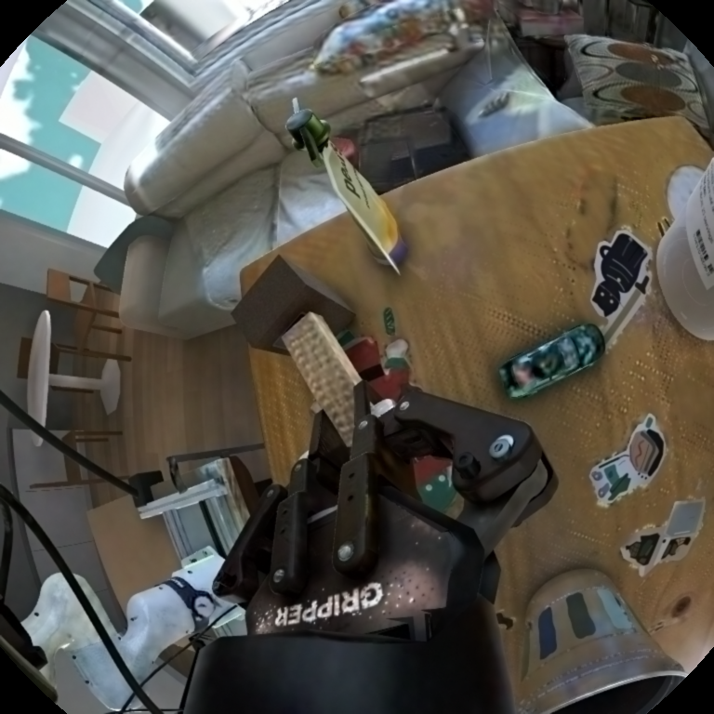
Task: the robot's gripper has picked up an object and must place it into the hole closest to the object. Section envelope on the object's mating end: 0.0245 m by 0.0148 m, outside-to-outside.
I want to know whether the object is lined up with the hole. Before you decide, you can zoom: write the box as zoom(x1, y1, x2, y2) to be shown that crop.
zoom(220, 260, 410, 450)
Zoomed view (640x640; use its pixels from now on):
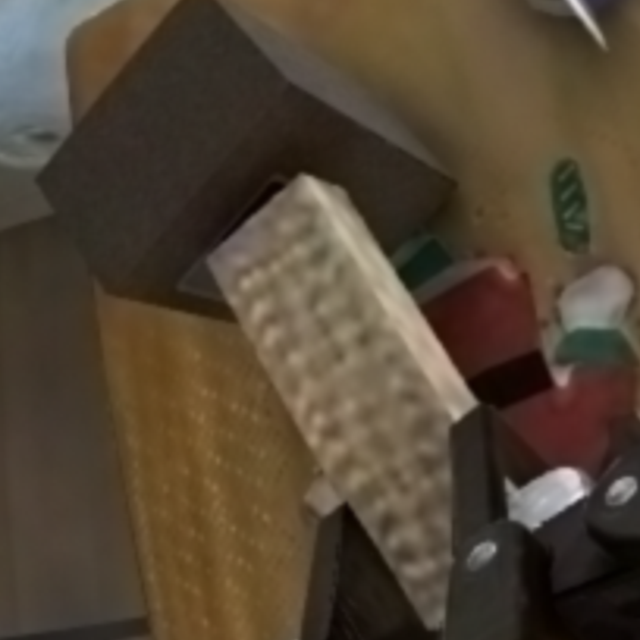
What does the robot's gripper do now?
Tilt the object's back end 7° to the right and 6° toward the viewer, pivoting on its leading end. Shift the object 5.3 mm to the left and 12.1 mm away from the viewer. Then push it straight in.
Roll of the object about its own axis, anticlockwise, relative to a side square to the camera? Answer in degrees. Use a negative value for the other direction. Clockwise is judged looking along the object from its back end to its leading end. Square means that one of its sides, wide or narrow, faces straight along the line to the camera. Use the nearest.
+23
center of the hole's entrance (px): (252,242)
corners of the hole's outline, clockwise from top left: (272,179), (321,201), (233,298), (180,284)
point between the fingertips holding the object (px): (438,502)
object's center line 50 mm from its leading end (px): (417,461)
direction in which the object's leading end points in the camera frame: [-0.52, -0.81, 0.27]
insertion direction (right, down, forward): [-0.61, -0.70, 0.37]
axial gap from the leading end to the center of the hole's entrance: 7.1 mm
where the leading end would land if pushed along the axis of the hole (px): (252,196)
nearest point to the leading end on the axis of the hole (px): (271,267)
